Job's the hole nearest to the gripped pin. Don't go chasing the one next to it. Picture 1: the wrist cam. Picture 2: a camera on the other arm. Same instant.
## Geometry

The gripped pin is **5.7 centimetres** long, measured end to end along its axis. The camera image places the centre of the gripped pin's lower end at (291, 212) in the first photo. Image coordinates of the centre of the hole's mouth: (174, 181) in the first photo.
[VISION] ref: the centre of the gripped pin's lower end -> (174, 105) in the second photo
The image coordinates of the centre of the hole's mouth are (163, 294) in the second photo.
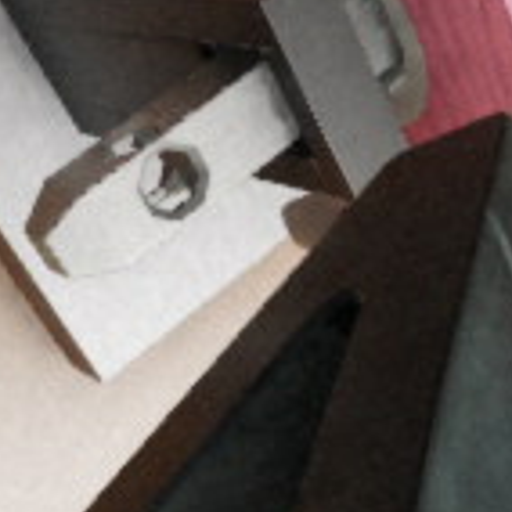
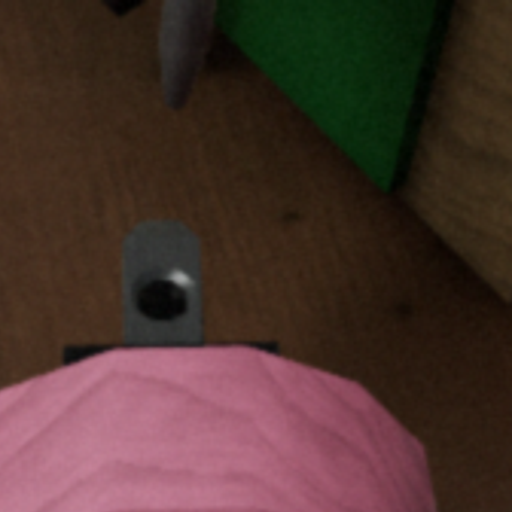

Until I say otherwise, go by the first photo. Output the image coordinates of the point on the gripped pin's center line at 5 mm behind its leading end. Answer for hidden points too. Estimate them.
(310, 219)
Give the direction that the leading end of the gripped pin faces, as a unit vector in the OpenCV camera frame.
[-0.41, -0.21, 0.89]
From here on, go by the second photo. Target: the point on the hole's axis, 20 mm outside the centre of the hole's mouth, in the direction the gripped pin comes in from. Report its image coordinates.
(168, 151)
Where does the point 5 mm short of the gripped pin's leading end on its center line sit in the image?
(182, 54)
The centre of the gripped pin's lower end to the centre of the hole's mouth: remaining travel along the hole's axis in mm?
25 mm
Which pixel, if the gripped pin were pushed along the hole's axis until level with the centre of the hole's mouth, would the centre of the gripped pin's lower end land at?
(166, 294)
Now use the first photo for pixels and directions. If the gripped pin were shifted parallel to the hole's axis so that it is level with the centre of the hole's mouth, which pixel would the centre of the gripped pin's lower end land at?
(171, 178)
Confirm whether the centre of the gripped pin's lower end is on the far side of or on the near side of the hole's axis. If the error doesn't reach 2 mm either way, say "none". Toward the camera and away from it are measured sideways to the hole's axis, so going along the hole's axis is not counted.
none
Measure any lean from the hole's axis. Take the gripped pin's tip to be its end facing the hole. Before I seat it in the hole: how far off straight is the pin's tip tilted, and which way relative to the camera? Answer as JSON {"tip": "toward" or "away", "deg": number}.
{"tip": "away", "deg": 12}
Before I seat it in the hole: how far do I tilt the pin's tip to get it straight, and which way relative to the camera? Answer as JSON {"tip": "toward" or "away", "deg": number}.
{"tip": "toward", "deg": 12}
